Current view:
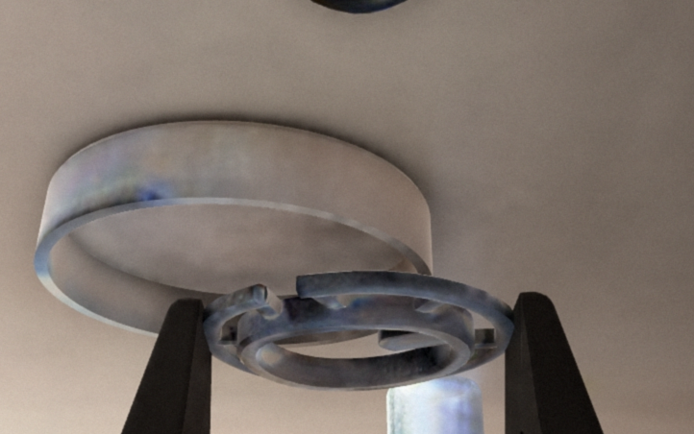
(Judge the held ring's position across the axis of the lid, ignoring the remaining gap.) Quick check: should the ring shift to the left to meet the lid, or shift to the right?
It should shift to the left.
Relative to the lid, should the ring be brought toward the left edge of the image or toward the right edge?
It should be brought toward the left edge.
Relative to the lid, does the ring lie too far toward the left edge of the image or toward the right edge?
It lies too far toward the right edge.
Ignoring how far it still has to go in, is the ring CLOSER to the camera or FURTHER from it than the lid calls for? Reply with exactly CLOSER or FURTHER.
FURTHER
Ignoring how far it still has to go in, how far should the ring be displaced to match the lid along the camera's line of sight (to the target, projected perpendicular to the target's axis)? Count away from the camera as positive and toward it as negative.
-3 mm
